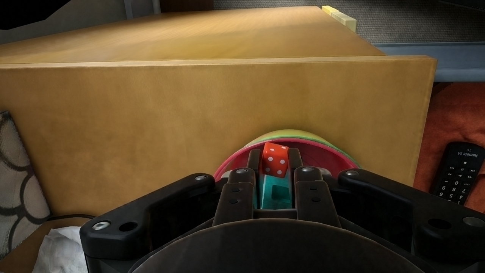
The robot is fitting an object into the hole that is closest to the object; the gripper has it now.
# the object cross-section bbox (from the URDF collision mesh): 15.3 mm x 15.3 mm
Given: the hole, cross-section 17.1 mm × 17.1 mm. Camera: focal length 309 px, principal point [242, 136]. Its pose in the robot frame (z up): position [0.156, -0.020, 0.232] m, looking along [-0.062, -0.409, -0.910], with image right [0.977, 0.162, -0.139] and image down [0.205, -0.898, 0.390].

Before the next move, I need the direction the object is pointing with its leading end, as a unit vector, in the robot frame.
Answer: [-0.04, -1.00, 0.04]
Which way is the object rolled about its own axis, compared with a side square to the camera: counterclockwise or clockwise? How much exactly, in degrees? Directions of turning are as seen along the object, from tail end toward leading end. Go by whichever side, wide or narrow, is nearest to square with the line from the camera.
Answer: counterclockwise, 7°
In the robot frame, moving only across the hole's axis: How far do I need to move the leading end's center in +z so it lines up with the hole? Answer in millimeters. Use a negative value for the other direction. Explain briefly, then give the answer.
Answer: Move right ≈ 11.4 mm, along [1.00, 0.00, 0.10]
Move away from the camera ≈ 3.3 mm, along [0.10, 0.00, -1.00]
z: 11.4 × 0.1 + 3.3 × -1.0 = -2.2 mm
Answer: -2.2
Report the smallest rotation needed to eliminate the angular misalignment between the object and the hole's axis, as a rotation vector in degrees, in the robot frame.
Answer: [3, 0, 2]
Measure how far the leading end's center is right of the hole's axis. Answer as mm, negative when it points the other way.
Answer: -11.4
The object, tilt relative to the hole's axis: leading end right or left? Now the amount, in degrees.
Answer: left, 2°
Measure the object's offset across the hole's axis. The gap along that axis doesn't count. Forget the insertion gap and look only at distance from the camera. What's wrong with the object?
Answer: Too close to the camera.
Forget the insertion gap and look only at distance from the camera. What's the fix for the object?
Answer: Move it away from the camera.
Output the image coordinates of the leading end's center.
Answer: [271, 171]
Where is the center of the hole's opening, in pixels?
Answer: [285, 194]
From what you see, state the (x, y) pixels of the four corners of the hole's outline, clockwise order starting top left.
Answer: [272, 184], [298, 189], [298, 205], [271, 199]
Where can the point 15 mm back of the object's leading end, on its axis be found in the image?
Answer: [277, 149]
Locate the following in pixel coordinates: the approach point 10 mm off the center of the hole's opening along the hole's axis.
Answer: [288, 181]
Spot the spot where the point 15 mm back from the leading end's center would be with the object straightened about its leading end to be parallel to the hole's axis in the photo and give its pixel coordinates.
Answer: [276, 149]
